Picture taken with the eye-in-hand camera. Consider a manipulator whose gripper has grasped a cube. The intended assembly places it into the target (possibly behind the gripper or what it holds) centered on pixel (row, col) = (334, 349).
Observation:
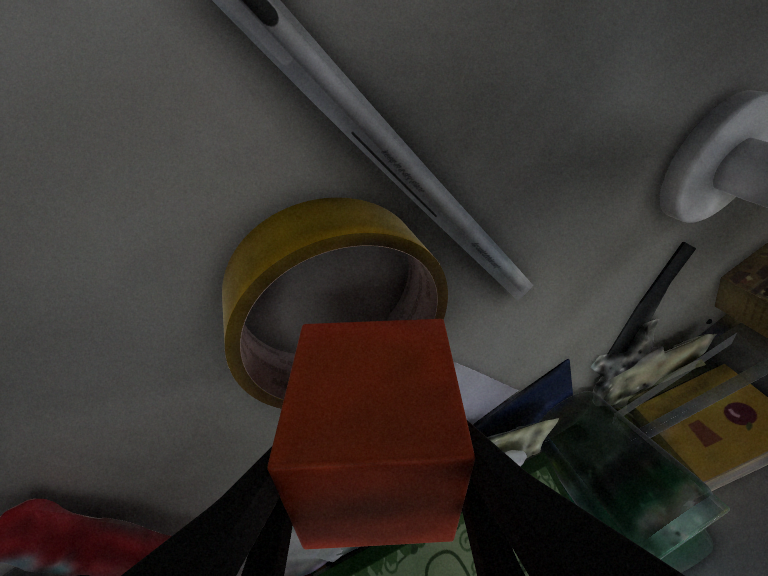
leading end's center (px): (375, 368)
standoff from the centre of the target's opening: 11 mm
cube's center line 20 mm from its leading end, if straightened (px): (396, 411)
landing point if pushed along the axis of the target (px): (365, 348)
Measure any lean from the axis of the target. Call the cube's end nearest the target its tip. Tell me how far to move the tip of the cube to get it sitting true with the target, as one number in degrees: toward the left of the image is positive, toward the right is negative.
19°
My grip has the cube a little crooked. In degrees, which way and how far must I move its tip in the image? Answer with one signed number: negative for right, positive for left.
19°
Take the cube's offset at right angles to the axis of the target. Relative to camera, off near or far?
Far
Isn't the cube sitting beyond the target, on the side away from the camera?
Yes
